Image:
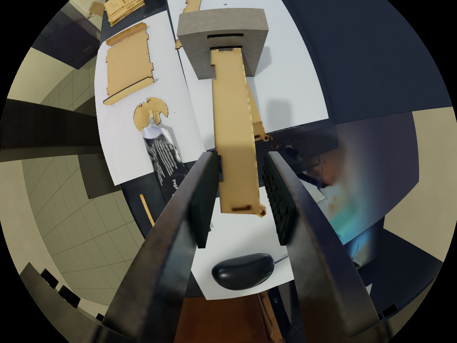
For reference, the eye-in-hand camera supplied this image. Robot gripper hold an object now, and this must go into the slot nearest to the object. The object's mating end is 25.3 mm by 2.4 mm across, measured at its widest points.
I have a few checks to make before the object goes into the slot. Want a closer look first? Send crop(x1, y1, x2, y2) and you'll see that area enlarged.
crop(170, 30, 290, 150)
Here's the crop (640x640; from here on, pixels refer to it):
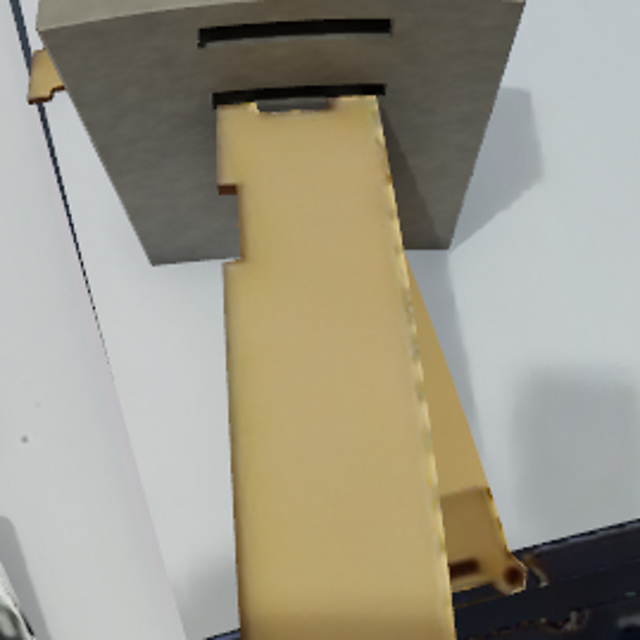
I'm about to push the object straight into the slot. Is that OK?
No. Swing the object's back end 12° away from the camera, pivoting on its leading end. Then push it straight in.
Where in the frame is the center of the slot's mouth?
(298, 94)
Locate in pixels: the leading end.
(296, 103)
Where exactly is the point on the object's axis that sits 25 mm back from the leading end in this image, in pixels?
(306, 211)
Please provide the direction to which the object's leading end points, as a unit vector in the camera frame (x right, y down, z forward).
[-0.07, -0.99, 0.09]
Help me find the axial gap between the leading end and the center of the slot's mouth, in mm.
1.5
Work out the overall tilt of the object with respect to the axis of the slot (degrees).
12
